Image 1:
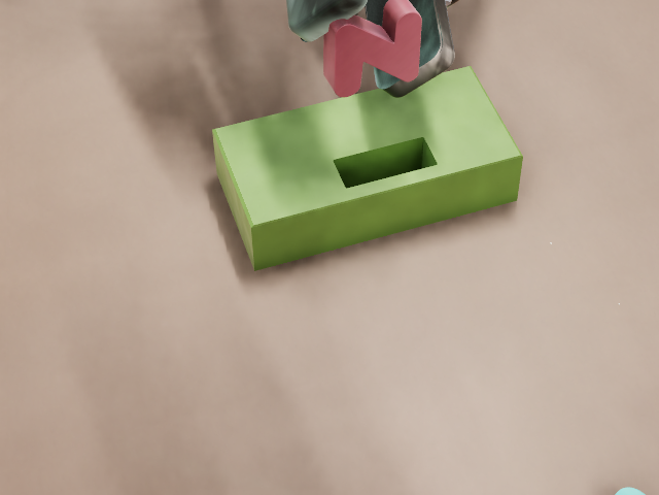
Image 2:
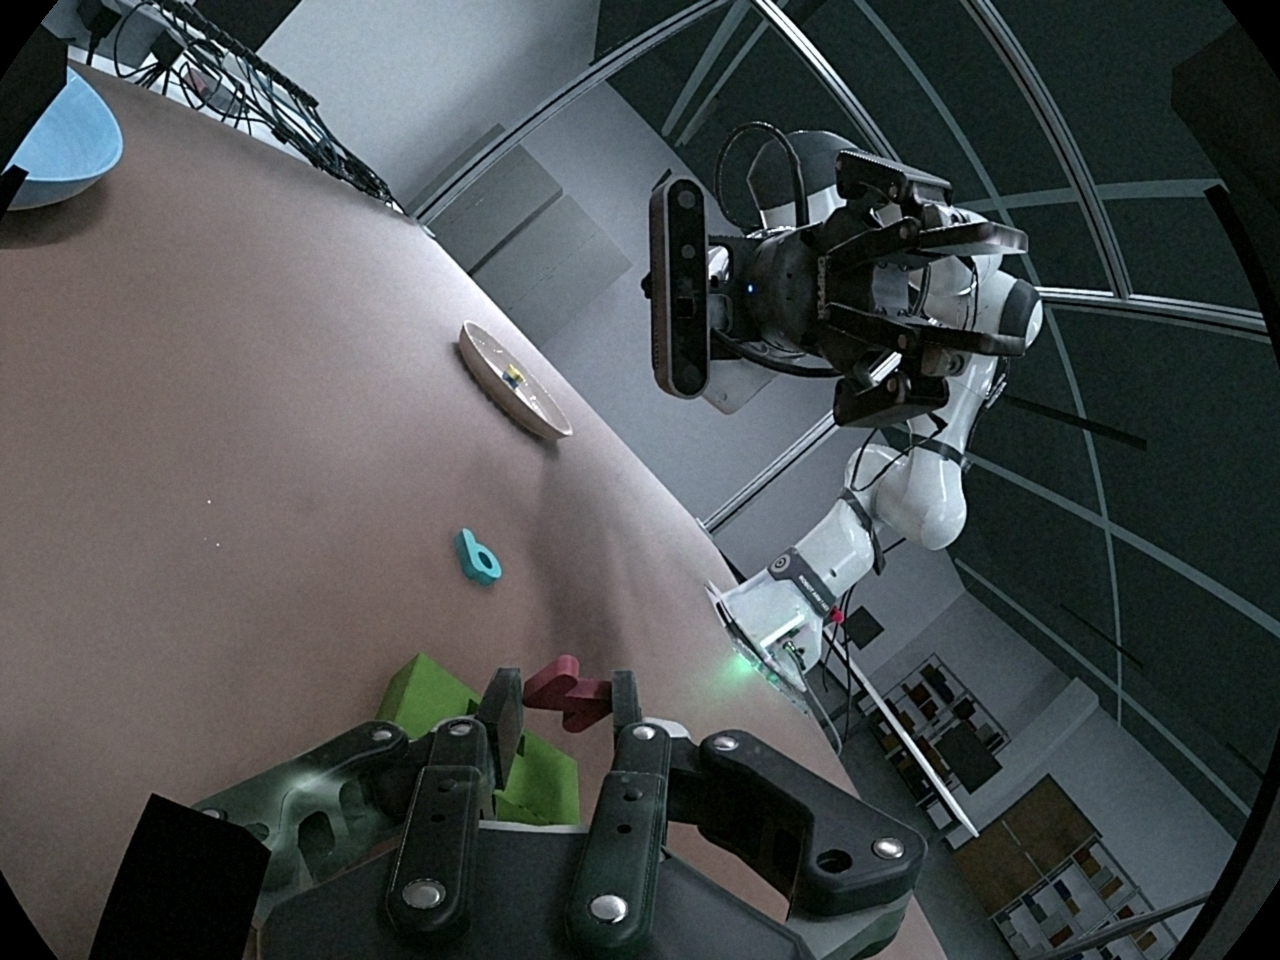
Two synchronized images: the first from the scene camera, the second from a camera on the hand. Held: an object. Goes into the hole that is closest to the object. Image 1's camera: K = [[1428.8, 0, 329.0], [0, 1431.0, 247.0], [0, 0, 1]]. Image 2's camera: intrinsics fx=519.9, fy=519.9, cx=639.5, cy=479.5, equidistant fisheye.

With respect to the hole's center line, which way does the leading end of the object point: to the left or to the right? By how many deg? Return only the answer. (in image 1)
left, 1°
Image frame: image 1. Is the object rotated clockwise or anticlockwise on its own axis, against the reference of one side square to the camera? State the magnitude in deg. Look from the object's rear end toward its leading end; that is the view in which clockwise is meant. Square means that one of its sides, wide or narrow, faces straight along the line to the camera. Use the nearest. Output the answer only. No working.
anticlockwise, 24°
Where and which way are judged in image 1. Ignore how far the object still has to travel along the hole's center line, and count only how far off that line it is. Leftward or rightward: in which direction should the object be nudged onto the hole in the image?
Rightward
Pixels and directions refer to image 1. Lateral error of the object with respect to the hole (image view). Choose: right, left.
Left
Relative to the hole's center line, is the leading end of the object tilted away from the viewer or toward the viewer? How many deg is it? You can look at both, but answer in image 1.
toward, 9°
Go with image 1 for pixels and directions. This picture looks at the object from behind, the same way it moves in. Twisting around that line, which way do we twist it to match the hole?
Clockwise.
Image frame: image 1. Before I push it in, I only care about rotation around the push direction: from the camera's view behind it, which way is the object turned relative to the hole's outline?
Counterclockwise
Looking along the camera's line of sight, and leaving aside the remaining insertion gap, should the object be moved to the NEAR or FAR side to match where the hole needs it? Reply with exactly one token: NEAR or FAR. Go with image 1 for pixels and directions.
NEAR
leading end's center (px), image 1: [370, 82]
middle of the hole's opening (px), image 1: [385, 162]
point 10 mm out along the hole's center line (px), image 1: [385, 137]
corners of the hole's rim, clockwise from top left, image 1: [332, 159], [423, 136], [438, 164], [345, 188]
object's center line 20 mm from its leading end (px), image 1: [373, 18]
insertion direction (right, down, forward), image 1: [0.01, 0.63, 0.77]
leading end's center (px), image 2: [547, 711]
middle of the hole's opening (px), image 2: [496, 728]
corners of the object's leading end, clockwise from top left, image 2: [521, 685], [574, 716], [573, 735], [519, 705]
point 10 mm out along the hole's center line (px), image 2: [514, 715]
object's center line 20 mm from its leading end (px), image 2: [588, 682]
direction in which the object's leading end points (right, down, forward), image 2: [-0.71, 0.65, 0.27]
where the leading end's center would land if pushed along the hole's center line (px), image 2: [499, 744]
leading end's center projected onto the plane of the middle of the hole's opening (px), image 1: [369, 147]
